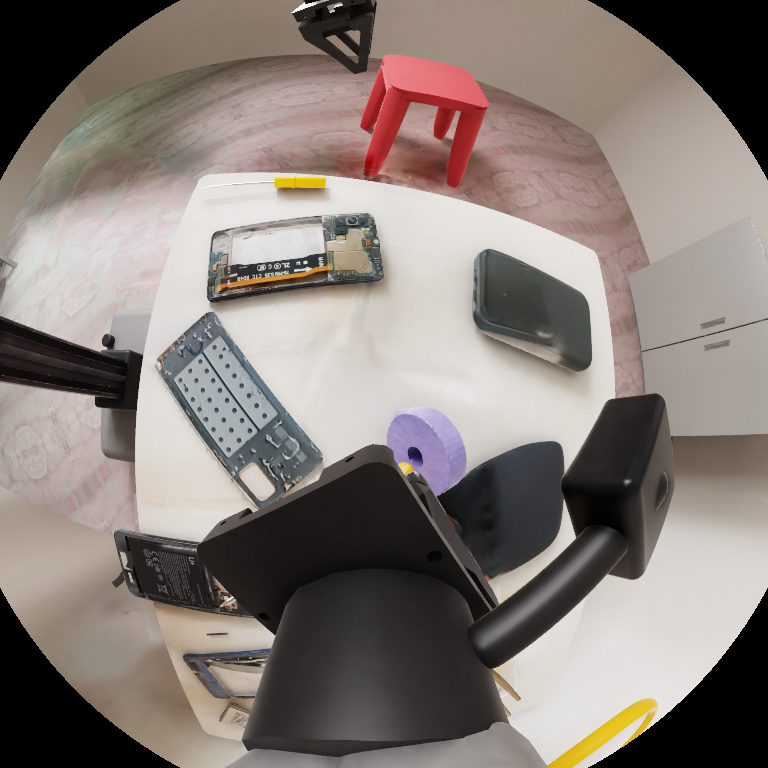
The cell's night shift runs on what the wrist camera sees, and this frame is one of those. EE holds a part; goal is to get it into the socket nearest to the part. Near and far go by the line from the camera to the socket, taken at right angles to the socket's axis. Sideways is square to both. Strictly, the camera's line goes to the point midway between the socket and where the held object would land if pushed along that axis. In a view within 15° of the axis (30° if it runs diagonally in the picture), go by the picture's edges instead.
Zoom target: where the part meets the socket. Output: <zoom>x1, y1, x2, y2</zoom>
<zoom>350, 420, 450, 520</zoom>
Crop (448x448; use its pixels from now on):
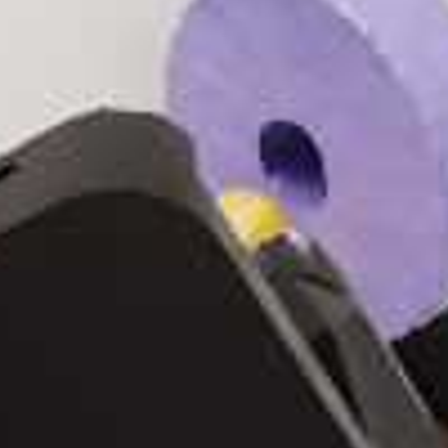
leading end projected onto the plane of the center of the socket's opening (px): (284, 208)
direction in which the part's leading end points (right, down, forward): [0.73, -0.47, 0.50]
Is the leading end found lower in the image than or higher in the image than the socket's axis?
lower
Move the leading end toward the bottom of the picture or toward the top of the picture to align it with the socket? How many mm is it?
up, 4.8 mm
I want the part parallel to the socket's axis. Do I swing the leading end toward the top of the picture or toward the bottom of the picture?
down
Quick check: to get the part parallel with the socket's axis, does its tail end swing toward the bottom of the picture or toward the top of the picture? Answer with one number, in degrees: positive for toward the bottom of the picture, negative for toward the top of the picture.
-12.6
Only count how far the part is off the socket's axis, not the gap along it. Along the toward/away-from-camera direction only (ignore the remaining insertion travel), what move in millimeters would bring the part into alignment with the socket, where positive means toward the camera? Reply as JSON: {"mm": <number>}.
{"mm": 6.0}
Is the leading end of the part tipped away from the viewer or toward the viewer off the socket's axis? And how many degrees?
toward, 10.0°
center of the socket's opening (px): (292, 165)
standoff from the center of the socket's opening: 3.0 mm
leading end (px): (268, 216)
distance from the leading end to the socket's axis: 7.7 mm
